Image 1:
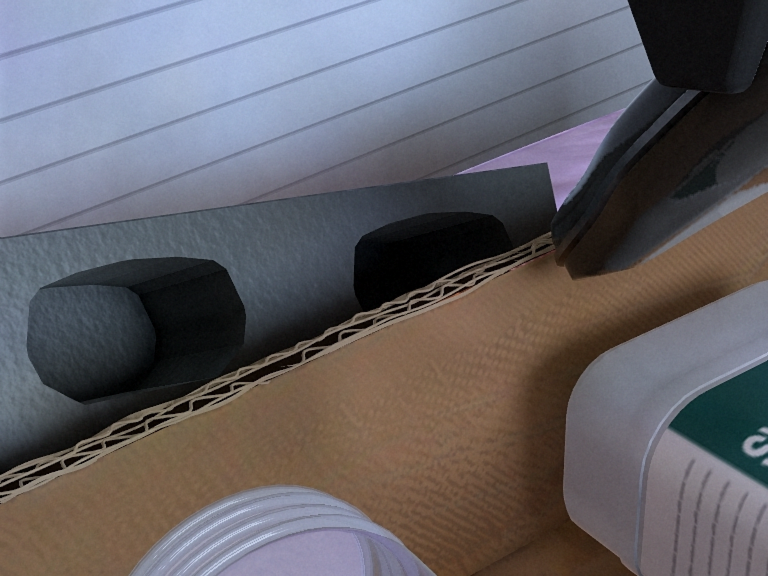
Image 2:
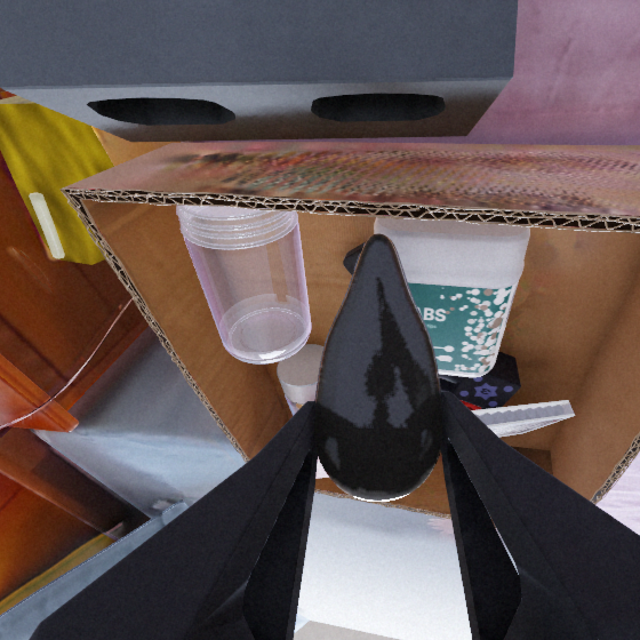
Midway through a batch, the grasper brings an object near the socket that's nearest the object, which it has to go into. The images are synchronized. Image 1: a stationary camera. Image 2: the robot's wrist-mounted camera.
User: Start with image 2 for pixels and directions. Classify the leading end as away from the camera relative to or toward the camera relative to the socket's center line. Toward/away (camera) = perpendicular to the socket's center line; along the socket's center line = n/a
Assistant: away
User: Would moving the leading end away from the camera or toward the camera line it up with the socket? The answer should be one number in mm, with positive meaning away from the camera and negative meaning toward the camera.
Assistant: -3.6
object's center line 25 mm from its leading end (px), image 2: (378,307)
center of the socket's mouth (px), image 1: (438,269)
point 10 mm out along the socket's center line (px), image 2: (378,144)
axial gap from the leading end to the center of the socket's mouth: 37.2 mm
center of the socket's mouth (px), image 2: (378,108)
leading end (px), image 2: (379,234)
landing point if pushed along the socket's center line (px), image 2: (377,112)
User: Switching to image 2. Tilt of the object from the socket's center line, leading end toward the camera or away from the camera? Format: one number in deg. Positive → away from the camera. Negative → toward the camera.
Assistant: 19
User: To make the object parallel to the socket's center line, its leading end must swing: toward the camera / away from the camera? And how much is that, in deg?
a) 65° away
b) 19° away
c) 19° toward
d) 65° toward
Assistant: c
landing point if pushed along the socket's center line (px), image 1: (441,288)
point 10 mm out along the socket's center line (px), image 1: (469,262)
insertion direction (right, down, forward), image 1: [-0.56, 0.13, 0.82]
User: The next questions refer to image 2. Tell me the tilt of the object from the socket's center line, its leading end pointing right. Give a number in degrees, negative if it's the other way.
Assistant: 1
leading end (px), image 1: (565,260)
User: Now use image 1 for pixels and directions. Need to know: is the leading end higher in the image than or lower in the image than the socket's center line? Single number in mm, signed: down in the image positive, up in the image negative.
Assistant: 3.6
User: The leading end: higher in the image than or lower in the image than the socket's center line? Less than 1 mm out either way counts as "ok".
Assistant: lower
